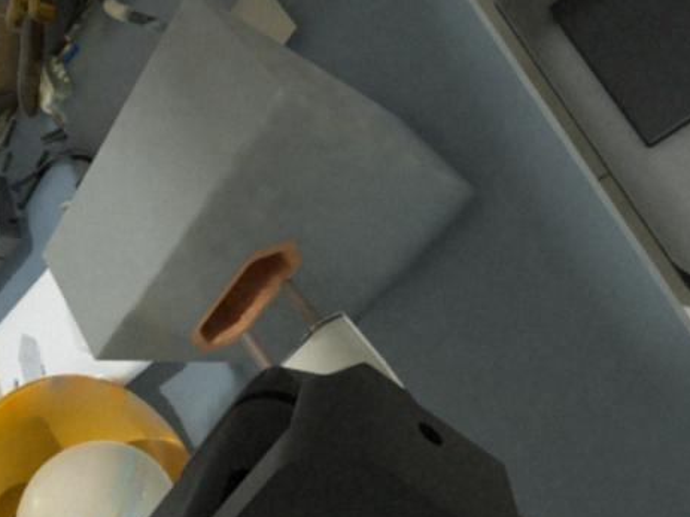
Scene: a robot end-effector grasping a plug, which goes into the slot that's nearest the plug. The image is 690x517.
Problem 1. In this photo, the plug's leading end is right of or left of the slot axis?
right
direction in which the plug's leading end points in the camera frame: [-0.54, -0.72, 0.44]

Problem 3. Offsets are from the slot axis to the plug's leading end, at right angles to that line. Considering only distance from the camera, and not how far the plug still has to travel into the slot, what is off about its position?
It is too close to the camera

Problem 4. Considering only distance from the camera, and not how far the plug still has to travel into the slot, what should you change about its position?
Move it farther from the camera
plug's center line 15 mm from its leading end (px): (293, 346)

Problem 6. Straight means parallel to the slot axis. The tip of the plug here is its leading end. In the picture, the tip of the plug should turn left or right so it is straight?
right

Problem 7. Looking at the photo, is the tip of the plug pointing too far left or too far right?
It's pointing too far left.
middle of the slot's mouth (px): (245, 300)
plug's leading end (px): (263, 307)

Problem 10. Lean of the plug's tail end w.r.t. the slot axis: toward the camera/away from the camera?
away

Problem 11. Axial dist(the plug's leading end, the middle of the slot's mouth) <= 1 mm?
no
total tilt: 3.0°
